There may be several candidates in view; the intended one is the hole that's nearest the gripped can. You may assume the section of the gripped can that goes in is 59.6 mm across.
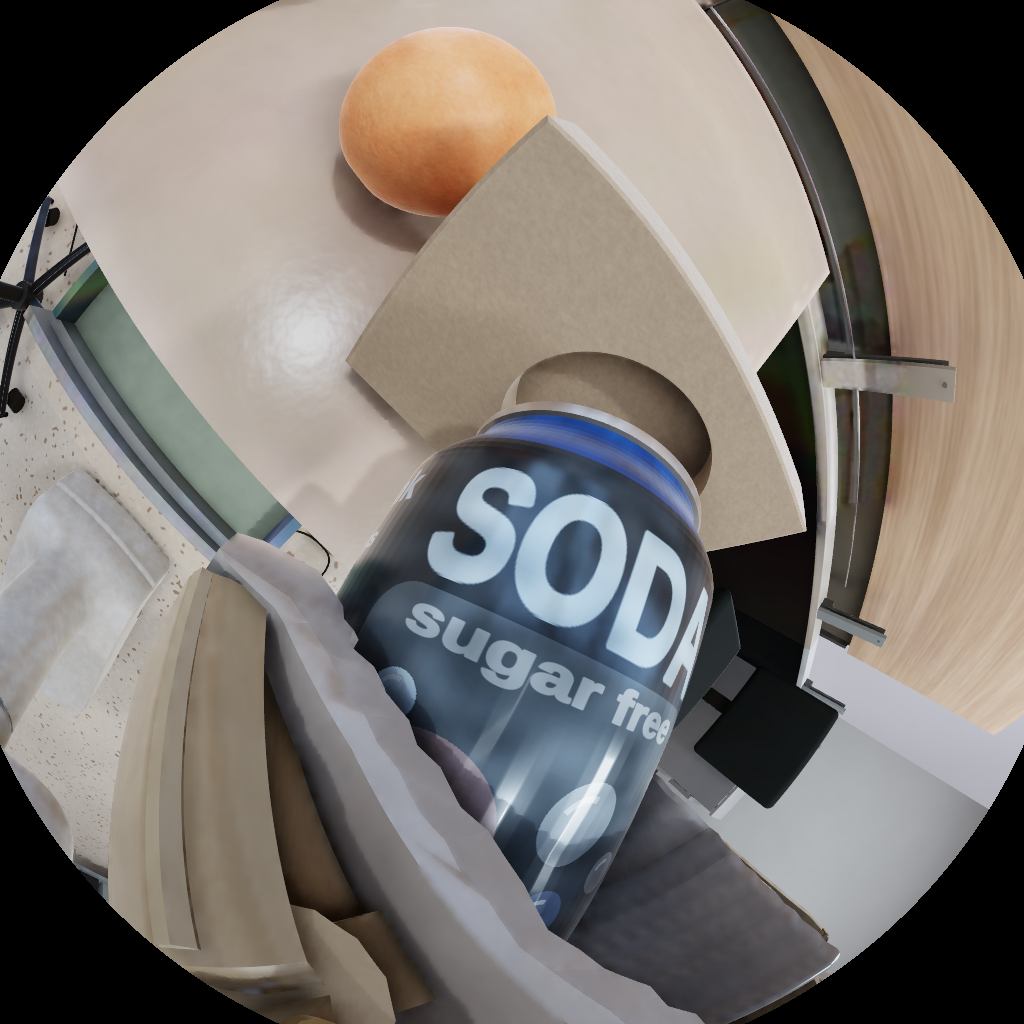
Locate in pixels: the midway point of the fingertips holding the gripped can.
(434, 701)
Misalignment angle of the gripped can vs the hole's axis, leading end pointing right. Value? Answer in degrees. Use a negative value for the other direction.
1
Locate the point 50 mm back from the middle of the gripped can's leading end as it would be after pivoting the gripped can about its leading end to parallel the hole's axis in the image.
(488, 704)
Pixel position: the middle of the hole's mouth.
(600, 452)
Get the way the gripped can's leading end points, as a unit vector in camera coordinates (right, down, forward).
[0.42, -0.79, 0.45]
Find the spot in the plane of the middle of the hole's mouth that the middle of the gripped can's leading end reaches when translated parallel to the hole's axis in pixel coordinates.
(604, 438)
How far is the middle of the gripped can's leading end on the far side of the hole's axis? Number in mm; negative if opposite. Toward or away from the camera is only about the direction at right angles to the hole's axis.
-5.3
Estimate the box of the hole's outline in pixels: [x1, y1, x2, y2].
[499, 351, 711, 526]
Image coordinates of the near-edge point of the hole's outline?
(635, 361)
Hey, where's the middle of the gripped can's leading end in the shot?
(582, 493)
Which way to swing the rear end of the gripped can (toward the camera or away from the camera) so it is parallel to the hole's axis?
Toward
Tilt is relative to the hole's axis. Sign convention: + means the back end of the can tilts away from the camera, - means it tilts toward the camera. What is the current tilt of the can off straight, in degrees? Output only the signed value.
+8
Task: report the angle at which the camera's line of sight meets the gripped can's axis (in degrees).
57°
